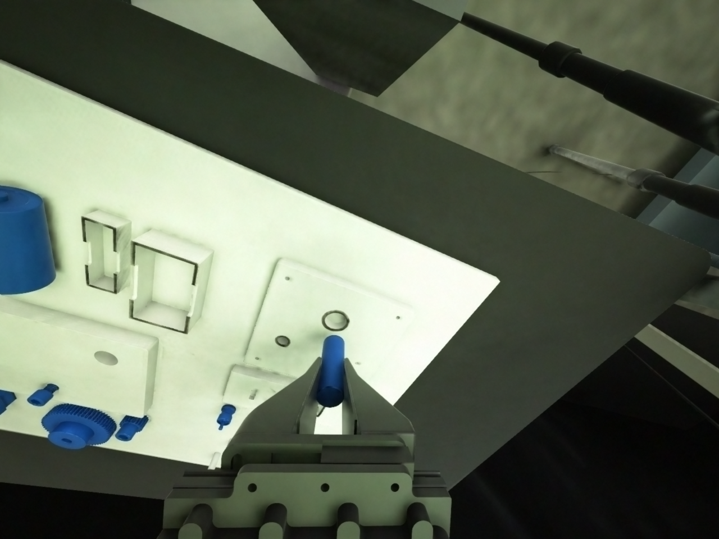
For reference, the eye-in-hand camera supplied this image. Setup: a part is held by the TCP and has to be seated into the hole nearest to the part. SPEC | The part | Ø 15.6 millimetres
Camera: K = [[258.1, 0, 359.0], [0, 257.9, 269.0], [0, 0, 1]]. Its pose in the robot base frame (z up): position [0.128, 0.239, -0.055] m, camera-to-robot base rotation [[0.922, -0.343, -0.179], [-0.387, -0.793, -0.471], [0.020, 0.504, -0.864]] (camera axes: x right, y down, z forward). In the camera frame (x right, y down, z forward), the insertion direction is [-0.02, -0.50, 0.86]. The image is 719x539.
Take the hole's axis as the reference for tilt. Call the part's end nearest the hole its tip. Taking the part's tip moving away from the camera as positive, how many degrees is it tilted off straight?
10°

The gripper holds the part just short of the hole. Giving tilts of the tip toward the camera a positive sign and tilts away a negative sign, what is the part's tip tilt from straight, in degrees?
-10°

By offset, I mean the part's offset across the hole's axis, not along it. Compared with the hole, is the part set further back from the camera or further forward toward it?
Further back

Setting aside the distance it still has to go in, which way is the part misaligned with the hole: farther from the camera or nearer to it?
Farther

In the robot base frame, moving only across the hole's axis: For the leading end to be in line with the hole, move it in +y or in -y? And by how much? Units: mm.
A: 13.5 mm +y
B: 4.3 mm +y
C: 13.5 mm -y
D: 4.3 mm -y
B

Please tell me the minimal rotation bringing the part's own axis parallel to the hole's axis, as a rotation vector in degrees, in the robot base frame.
[9, -5, 0]

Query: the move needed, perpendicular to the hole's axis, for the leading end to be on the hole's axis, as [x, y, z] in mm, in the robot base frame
[2.1, 4.3, 0.0]

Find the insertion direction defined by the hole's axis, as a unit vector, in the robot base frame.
[0.00, 0.00, -1.00]
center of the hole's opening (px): (335, 321)
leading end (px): (334, 343)
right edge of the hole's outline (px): (346, 322)
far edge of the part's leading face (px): (333, 352)
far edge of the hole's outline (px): (334, 329)
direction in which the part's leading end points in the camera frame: [-0.05, -0.35, 0.94]
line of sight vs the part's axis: 36°
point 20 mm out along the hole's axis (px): (334, 340)
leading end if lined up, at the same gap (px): (334, 338)
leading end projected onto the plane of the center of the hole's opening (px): (335, 325)
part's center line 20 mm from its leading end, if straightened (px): (332, 366)
